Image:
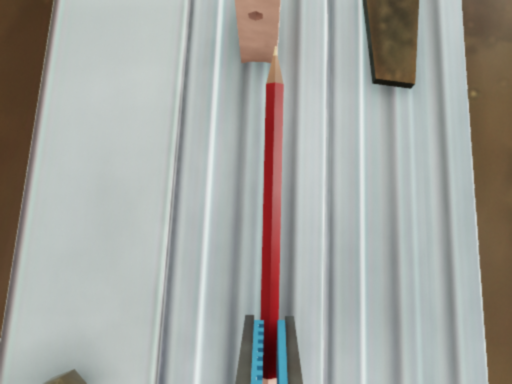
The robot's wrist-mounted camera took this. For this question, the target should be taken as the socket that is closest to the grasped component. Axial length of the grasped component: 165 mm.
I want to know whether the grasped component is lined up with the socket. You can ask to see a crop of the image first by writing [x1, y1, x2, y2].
[200, 0, 330, 130]
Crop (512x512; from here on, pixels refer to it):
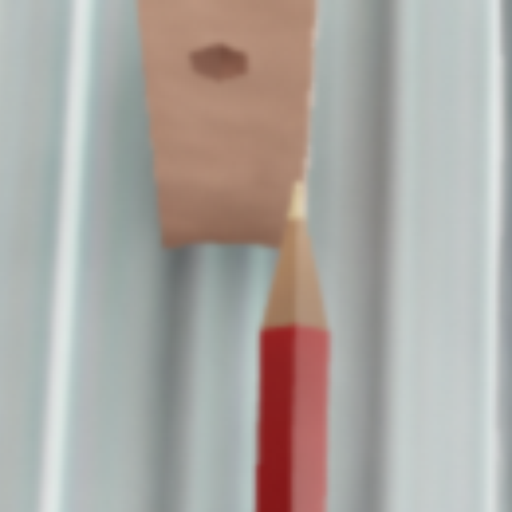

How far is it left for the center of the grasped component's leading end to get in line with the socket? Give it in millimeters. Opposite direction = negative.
+8.8

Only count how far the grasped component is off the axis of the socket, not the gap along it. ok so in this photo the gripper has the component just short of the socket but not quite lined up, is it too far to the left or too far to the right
too far to the right

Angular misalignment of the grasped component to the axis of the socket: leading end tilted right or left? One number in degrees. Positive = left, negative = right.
+1

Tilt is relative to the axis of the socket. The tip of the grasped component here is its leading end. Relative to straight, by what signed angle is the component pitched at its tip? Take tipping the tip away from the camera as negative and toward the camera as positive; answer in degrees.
+9°

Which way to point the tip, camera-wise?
Away from the camera.

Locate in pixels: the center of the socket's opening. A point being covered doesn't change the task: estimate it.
(219, 62)

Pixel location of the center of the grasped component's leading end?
(297, 182)

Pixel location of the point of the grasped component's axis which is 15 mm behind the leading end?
(294, 326)

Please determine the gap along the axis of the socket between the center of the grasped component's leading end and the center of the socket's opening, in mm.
13.6
